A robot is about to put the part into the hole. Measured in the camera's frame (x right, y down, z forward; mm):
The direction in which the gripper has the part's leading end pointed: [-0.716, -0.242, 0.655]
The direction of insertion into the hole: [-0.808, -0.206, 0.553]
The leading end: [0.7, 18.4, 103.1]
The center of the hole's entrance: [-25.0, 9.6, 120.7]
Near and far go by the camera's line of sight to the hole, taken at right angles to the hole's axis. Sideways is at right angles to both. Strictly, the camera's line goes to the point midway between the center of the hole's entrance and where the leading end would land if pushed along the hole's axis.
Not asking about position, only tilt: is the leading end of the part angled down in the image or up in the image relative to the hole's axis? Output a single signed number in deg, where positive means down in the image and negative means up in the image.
-5
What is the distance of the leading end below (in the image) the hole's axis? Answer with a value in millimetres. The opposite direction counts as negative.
2
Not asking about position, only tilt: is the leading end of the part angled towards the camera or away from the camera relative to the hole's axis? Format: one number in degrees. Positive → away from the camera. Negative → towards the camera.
7
